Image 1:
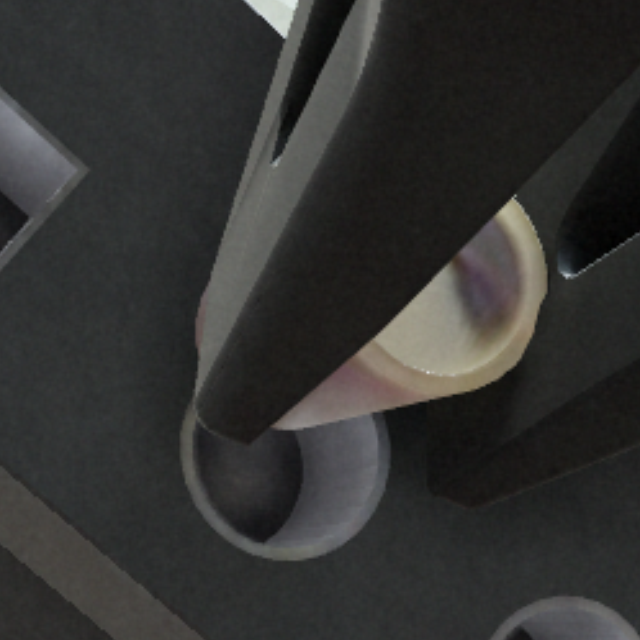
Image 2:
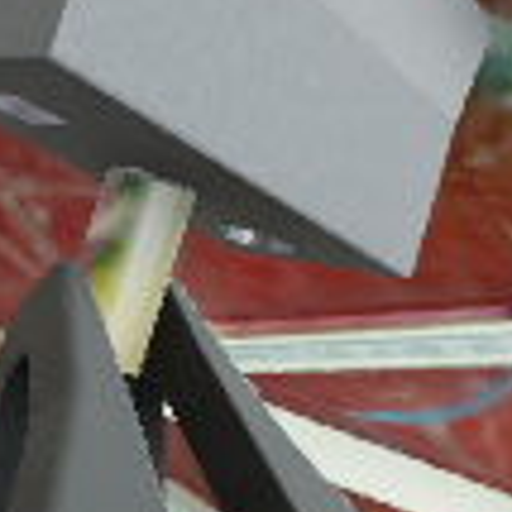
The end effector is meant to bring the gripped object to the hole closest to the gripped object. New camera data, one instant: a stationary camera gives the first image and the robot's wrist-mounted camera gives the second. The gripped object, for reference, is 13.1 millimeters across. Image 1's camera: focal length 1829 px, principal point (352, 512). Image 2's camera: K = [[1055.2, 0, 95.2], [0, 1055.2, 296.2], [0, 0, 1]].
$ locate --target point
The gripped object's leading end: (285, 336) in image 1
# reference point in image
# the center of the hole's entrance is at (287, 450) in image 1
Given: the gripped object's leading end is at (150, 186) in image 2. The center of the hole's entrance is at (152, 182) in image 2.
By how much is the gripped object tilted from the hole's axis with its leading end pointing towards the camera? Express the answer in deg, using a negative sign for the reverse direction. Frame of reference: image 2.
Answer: 1

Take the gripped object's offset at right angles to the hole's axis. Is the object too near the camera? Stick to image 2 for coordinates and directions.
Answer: Yes
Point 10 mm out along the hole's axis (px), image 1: (337, 437)
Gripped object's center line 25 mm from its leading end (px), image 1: (428, 282)
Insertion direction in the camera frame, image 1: [-0.36, 0.05, 0.93]
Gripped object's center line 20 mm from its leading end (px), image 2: (109, 316)
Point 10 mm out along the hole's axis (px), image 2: (132, 243)
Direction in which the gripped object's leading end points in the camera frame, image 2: [0.30, -0.95, 0.06]
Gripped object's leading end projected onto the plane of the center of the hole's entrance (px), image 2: (154, 172)
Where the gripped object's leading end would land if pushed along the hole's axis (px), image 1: (274, 340)
